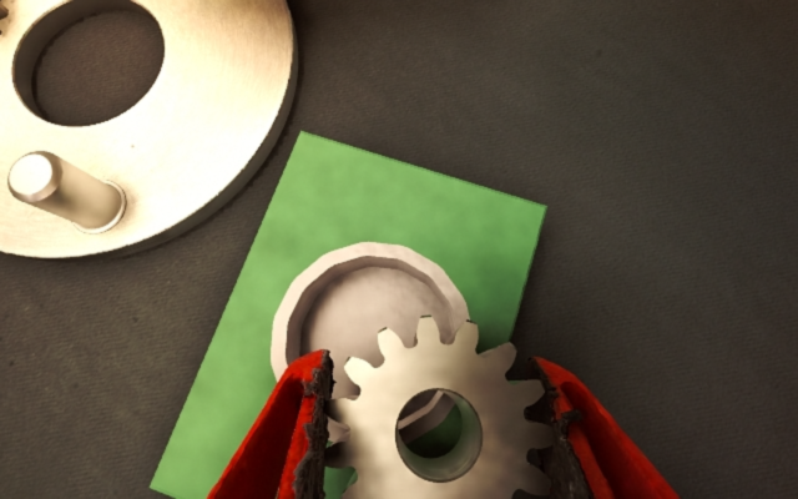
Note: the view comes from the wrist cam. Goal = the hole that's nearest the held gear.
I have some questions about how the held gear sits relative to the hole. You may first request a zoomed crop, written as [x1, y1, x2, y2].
[210, 9, 700, 499]
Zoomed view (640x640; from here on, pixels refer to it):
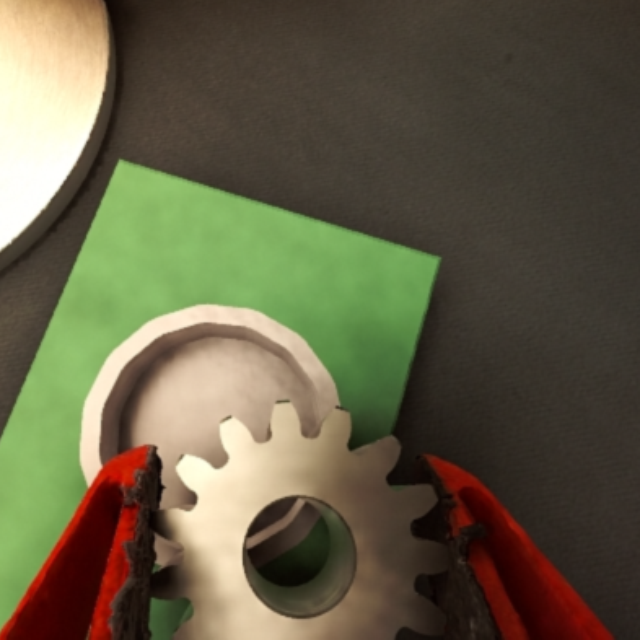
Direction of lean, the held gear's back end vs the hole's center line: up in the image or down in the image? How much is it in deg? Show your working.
Leading end at [287, 540]
20 mm back along its center line: [296, 551]
If it were straight, that would be at [294, 560]
The difference has a component of 9.2 px up in the image
At about 7.39 px/mm, that's 9.2 / 7.39 = 1.2 mm
Its back end leans asin(1.2 / 20) = 3° that way, so its leading end points down in the image
So: 3° up
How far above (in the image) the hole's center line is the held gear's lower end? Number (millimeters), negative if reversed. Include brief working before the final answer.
Leading end at [287, 540], hole at [212, 433]
Gap along the axis ≈ 4.0 mm
Pushed straight in, it lands at [286, 537]
Its miss has a component of 104.1 px down in the image
Scale that way ≈ 5.53 px/mm
Offset = 104.1 / 5.53 = 18.8 mm
So: -18.8
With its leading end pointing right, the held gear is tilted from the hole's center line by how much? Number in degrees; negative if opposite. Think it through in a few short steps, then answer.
Leading end at [287, 540]
20 mm back along its center line: [296, 551]
If it were straight, that would be at [294, 560]
The difference has a component of 2.2 px right
At about 6.92 px/mm, that's 2.2 / 6.92 = 0.3 mm
Its back end leans asin(0.3 / 20) = 1° that way, so its leading end points left
So: -1
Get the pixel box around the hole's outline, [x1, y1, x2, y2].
[100, 322, 326, 554]
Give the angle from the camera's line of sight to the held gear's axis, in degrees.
5
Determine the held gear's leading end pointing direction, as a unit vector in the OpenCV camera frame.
[0.00, 0.29, 0.96]
